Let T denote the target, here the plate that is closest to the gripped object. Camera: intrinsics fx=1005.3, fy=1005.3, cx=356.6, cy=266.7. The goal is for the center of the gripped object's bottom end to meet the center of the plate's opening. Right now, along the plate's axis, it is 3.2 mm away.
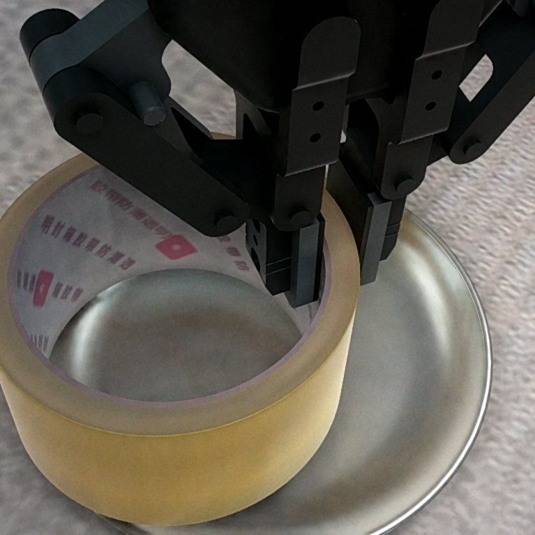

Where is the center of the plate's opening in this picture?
[263, 337]

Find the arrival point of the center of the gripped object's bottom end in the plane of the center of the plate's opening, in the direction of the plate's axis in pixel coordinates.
[181, 378]

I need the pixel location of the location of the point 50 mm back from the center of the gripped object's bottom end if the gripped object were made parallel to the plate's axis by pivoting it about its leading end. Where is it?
[169, 272]

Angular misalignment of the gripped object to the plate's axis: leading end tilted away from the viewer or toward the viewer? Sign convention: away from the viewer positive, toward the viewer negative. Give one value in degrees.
-1

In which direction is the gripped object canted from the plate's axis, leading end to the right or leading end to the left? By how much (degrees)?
left, 1 degree

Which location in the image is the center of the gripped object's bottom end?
[180, 372]

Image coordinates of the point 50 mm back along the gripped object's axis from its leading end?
[173, 270]

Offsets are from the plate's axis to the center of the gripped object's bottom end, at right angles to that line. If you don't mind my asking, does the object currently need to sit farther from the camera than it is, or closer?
farther

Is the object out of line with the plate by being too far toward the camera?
Yes
